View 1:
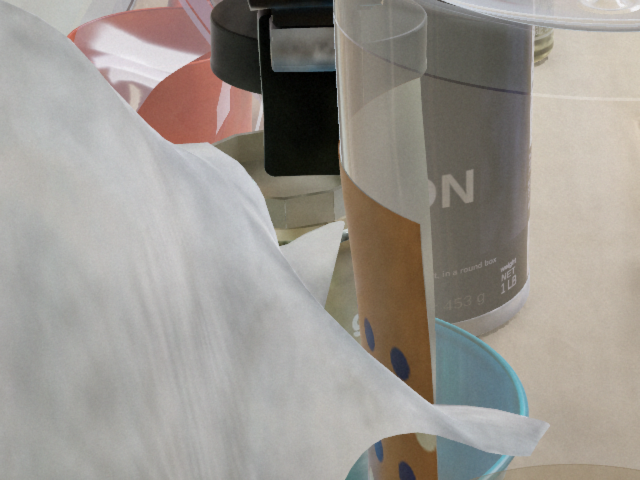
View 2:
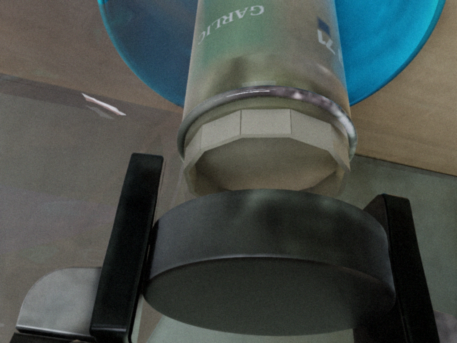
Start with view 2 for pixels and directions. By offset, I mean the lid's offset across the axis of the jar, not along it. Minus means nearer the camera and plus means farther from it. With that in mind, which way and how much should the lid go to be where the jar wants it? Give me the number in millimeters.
+10.0 mm
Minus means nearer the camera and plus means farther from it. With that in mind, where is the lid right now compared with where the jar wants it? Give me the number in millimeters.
-10.0 mm
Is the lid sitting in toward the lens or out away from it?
in
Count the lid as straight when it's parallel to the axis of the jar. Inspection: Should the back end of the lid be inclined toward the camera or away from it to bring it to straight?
The back end should be inclined 3° away from the camera.
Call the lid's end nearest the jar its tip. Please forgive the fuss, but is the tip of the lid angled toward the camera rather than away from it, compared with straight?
No
